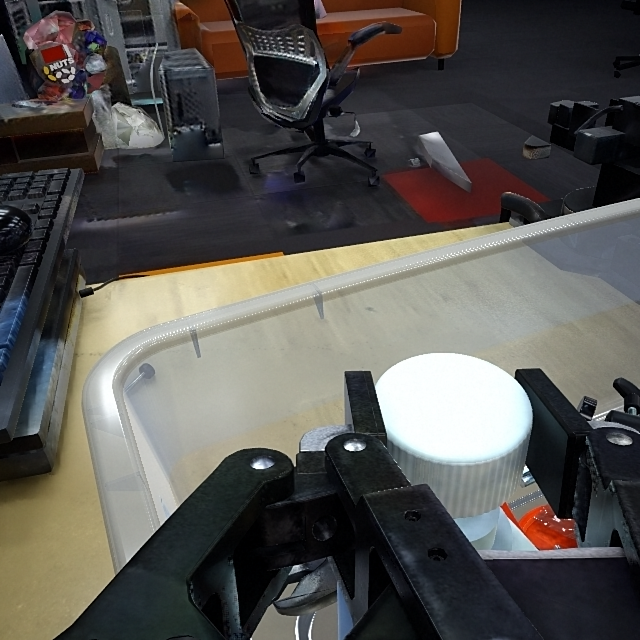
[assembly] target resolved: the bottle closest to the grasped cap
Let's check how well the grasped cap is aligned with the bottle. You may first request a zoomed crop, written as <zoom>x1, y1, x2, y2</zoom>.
<zoom>330, 330, 640, 640</zoom>
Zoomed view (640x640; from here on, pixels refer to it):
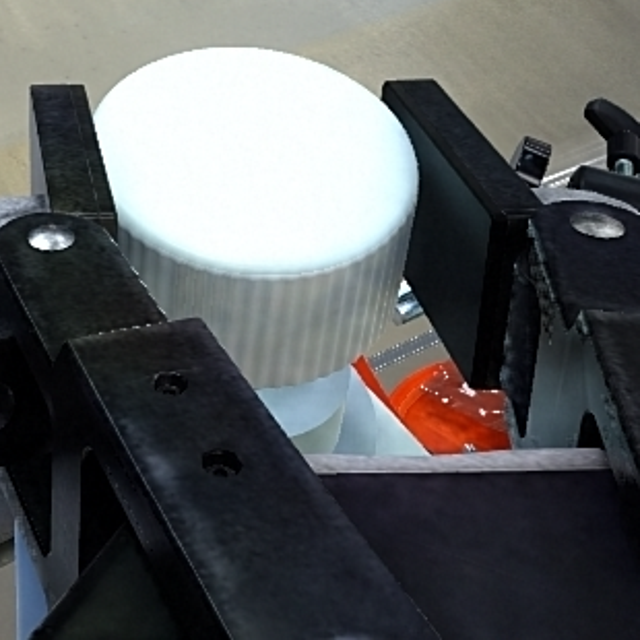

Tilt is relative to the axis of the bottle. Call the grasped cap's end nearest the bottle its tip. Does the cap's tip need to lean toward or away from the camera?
It needs to lean toward the camera.

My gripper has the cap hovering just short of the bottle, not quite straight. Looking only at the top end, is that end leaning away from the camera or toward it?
Toward the camera.

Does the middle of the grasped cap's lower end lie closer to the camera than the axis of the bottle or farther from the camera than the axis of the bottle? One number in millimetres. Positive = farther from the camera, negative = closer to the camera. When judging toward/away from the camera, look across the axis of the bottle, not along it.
-4.2

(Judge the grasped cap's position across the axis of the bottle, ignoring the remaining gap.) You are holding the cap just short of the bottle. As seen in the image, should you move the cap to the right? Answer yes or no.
Yes

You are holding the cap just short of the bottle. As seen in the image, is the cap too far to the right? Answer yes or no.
No

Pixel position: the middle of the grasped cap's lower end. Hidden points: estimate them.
[237, 259]

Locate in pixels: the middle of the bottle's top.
[249, 355]

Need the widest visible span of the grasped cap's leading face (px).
320

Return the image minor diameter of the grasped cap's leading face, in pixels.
235

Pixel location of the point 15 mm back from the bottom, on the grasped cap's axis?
[245, 177]

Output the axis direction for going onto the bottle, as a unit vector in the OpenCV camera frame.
[0.03, 0.83, 0.55]

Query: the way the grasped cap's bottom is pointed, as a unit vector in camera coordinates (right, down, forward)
[0.05, 0.81, 0.59]

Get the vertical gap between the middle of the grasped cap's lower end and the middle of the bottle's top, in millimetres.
22.8

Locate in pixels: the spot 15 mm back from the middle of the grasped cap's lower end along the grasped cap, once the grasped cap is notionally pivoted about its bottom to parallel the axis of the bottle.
[247, 173]

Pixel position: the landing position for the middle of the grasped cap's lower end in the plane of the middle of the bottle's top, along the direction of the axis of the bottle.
[223, 374]
